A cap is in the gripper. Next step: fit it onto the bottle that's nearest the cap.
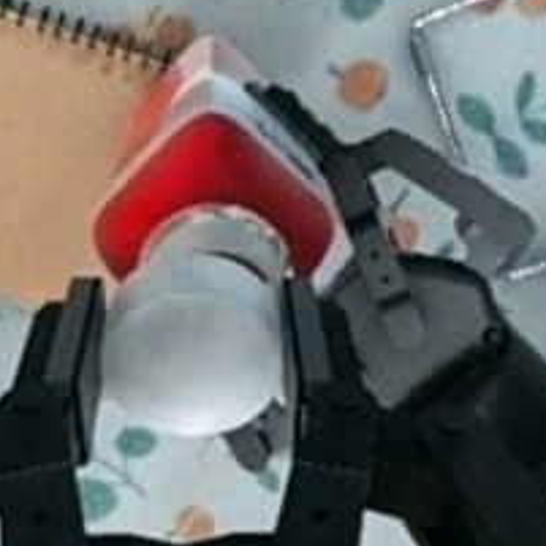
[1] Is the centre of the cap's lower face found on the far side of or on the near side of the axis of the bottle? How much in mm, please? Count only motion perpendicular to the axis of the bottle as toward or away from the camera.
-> far side, 1 mm

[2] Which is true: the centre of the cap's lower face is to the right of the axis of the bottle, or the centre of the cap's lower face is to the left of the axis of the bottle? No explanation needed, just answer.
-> left

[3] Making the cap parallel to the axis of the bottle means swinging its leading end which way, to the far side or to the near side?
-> far side

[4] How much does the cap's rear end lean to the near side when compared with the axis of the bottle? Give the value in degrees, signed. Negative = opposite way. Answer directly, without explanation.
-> -10
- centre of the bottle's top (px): (215, 308)
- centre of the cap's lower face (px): (193, 325)
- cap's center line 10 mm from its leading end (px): (192, 352)
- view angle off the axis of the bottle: 27 degrees
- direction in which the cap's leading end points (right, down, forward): [-0.02, -0.52, 0.85]
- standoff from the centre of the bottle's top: 8 mm
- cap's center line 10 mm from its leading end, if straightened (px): (193, 346)
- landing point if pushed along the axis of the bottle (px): (193, 310)
